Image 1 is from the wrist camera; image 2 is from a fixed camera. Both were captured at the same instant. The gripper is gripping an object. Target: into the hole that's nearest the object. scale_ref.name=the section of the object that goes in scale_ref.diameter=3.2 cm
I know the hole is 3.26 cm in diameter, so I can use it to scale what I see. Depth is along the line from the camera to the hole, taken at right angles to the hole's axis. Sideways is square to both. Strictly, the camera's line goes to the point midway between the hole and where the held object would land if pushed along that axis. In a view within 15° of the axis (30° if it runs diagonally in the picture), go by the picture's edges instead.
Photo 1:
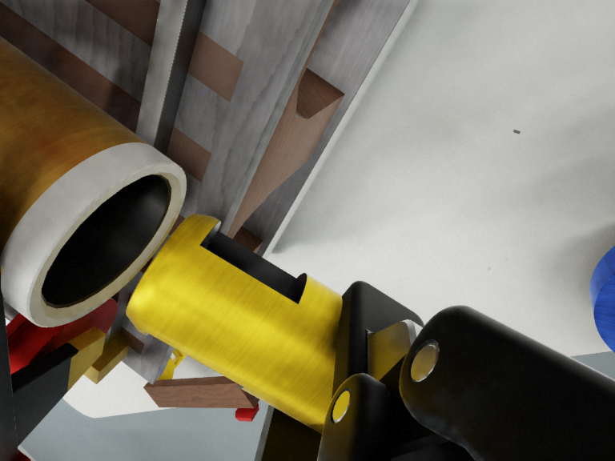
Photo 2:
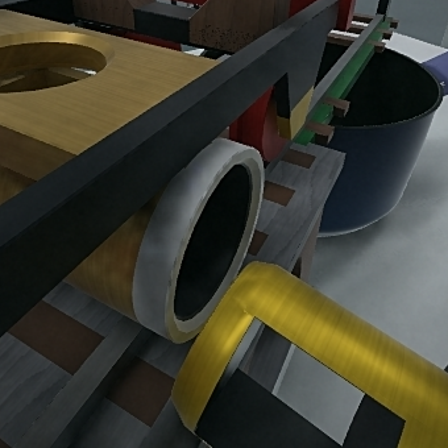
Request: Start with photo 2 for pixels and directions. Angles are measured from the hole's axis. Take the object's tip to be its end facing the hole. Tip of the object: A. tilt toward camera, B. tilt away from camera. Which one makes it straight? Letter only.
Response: B
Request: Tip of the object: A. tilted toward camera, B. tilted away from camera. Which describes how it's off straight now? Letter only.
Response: A
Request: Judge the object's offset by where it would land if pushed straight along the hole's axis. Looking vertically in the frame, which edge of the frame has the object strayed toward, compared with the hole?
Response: The bottom edge
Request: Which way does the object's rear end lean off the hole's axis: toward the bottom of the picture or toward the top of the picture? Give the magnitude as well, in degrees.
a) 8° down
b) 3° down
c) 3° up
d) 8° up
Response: a
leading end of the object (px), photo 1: (162, 262)
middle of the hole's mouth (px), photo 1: (118, 245)
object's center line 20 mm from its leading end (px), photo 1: (233, 304)
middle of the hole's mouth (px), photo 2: (223, 241)
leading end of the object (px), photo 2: (216, 325)
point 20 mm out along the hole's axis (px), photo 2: (315, 281)
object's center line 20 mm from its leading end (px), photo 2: (308, 392)
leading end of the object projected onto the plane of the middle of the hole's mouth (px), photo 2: (194, 314)
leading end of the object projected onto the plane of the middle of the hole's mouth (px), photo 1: (145, 250)
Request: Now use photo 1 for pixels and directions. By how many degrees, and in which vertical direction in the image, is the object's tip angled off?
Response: 6° down
